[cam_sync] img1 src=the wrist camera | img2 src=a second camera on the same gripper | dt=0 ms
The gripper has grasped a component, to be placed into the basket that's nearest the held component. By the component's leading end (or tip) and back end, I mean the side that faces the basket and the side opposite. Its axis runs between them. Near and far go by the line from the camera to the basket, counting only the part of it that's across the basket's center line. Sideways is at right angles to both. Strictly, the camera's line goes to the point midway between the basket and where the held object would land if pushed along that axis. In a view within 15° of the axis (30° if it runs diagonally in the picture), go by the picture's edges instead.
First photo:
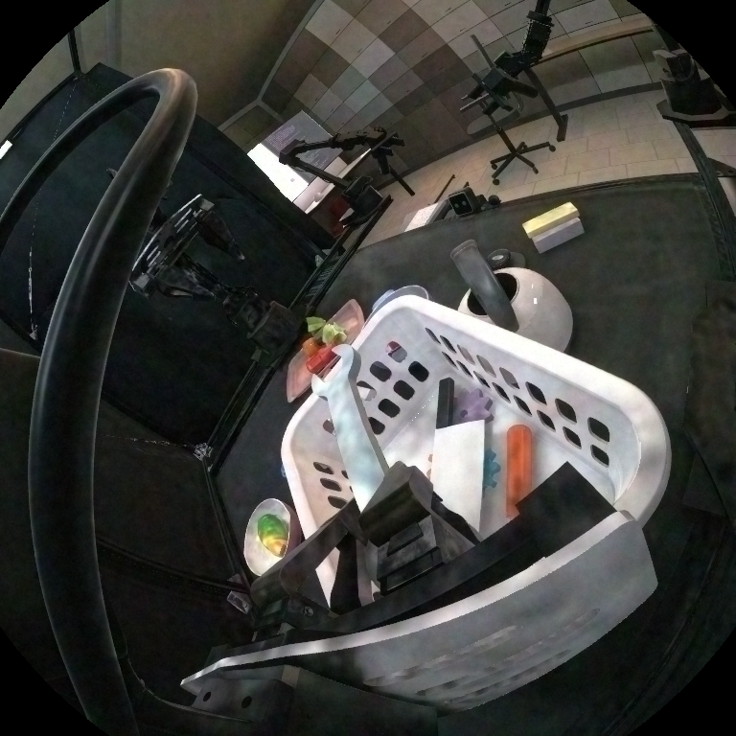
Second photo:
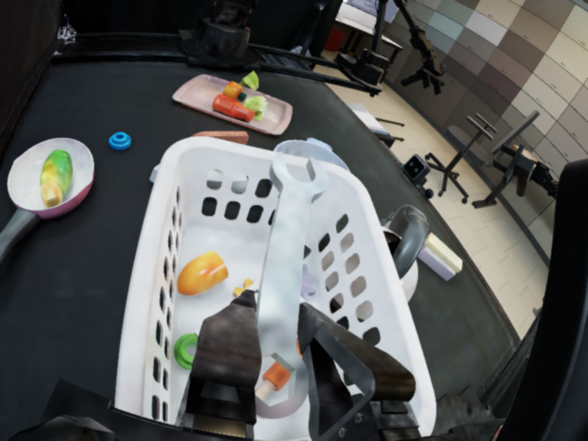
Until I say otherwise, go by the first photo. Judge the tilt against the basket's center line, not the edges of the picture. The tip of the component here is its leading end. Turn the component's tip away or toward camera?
toward
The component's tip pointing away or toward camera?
away
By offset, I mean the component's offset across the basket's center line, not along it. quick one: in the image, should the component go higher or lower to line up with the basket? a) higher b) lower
a
